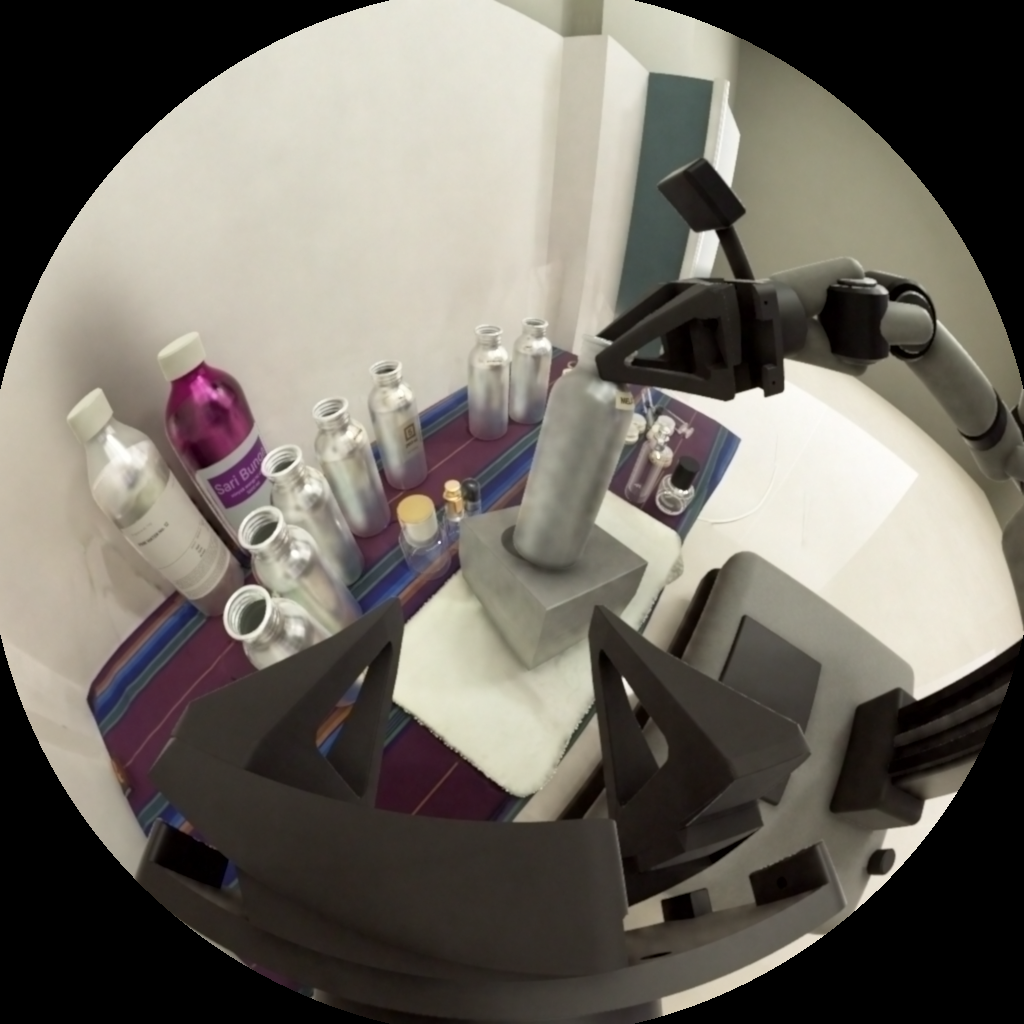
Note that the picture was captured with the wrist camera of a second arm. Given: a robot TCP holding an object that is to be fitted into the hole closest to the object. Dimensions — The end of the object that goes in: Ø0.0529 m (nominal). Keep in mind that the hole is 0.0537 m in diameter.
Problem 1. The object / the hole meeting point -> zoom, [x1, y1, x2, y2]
[330, 250, 720, 640]
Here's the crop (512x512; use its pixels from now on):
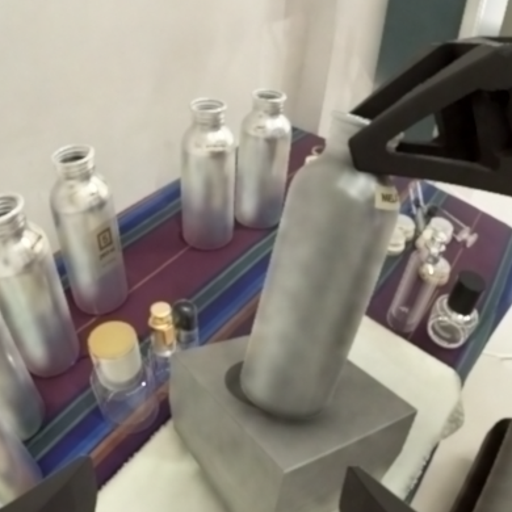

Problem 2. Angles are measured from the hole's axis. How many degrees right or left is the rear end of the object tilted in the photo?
6.1° right.

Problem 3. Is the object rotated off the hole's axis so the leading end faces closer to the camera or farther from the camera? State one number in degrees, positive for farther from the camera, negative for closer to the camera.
1.2

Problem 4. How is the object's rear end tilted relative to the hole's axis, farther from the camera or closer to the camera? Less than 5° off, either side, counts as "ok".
ok

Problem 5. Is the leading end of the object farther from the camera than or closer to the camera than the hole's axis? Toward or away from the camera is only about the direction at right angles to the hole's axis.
Closer

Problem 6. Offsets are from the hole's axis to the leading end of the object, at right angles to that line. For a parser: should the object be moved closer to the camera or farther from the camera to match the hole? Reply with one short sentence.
It should be moved farther from the camera.
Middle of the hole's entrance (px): [269, 382]
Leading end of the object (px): [284, 389]
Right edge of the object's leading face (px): [328, 401]
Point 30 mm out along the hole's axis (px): [277, 339]
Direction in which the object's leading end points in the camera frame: [-0.21, 0.82, 0.52]
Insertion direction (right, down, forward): [-0.11, 0.86, 0.50]
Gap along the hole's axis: 4.3 mm
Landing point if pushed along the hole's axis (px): [283, 395]
